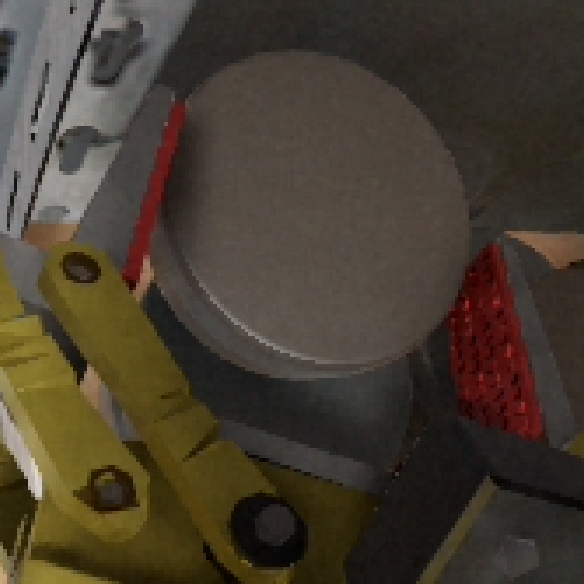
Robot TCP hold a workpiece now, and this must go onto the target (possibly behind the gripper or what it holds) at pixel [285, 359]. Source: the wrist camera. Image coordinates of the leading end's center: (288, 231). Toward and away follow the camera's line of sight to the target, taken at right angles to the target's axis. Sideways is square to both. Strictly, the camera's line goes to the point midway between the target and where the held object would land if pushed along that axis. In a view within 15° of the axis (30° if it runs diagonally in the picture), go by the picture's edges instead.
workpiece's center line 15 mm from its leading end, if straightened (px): (314, 201)

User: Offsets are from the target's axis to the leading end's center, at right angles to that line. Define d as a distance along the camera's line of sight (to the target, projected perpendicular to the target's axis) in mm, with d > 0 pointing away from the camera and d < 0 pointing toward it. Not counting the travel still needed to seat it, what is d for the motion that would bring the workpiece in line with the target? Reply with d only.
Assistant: -18.2

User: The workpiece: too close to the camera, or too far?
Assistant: Too far
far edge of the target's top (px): (363, 275)
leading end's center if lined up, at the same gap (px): (311, 337)
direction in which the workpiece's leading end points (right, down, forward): [-0.41, 0.30, 0.86]
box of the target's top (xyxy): [137, 226, 413, 509]
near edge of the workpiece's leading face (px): (183, 326)

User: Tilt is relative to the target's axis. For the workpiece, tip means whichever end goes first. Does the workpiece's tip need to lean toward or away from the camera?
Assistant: It needs to lean toward the camera.

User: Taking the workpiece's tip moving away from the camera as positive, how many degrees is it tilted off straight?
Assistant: 10°
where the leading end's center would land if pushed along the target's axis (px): (264, 259)
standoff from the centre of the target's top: 15.4 mm
